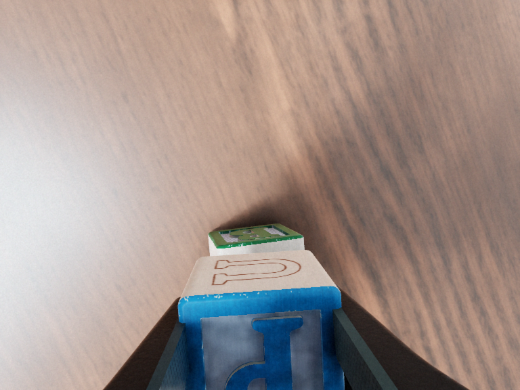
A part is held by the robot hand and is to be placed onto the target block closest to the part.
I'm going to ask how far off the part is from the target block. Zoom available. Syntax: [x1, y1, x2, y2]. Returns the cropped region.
[70, 110, 350, 390]
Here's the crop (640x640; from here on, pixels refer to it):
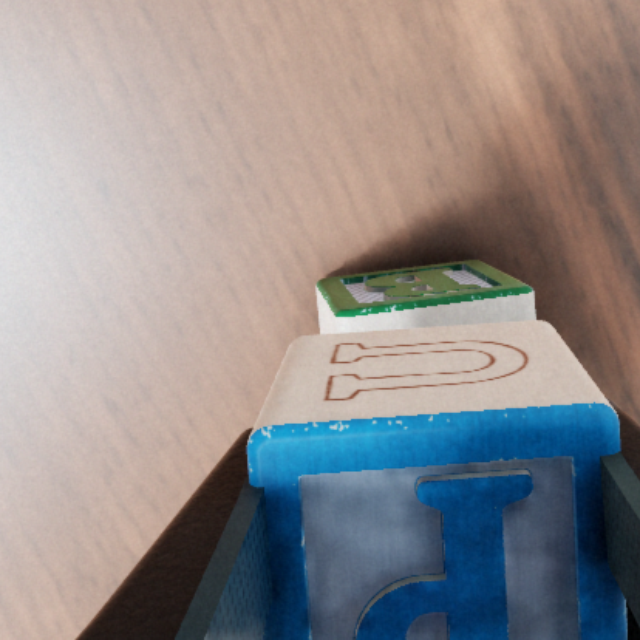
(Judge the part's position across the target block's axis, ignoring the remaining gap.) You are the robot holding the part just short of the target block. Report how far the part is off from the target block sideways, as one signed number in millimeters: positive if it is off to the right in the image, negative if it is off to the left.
-9 mm
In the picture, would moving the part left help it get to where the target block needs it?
No
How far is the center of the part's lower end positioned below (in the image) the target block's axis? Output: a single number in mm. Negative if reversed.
-3
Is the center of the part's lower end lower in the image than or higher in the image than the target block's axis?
Higher
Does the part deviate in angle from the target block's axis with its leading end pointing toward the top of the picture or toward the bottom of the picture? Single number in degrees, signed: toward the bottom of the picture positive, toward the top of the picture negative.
-1
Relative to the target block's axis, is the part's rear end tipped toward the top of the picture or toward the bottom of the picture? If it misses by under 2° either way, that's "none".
none
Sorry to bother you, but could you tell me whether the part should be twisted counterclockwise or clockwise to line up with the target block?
Counterclockwise
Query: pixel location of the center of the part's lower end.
(429, 454)
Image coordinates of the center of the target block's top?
(447, 400)
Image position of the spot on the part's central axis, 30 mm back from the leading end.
(443, 594)
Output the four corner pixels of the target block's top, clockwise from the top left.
(336, 312), (535, 285), (550, 481), (356, 518)
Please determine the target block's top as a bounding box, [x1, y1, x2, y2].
[336, 285, 550, 518]
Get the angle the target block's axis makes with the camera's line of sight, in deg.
22°
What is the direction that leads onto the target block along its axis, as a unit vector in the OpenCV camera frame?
[-0.23, -0.07, 0.97]
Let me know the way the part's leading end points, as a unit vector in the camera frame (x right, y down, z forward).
[-0.05, -0.10, 0.99]
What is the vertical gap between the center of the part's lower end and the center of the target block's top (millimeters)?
28 mm
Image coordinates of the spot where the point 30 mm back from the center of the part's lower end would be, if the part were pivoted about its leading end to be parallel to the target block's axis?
(511, 582)
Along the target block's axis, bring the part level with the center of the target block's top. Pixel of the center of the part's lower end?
(385, 387)
